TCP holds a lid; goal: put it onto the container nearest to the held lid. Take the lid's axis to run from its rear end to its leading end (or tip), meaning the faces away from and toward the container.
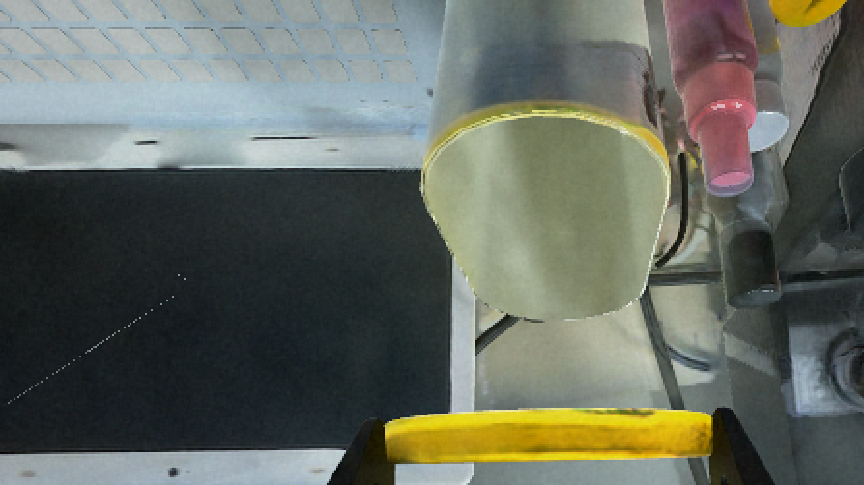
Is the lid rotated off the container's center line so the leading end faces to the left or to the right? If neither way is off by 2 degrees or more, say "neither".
neither
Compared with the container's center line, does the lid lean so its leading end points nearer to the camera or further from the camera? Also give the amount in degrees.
4 degrees nearer
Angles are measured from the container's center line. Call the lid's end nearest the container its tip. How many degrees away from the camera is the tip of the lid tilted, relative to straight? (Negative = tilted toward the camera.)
-4°
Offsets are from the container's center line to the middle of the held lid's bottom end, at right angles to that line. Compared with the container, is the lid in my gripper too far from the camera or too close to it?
It's too close to the camera.
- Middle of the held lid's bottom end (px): [557, 428]
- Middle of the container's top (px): [553, 254]
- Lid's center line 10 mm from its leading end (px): [558, 457]
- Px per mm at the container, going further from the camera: 1.1
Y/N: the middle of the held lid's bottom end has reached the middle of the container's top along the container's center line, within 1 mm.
No
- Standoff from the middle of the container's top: 7.1 cm
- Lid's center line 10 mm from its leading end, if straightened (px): [557, 456]
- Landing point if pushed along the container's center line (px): [555, 249]
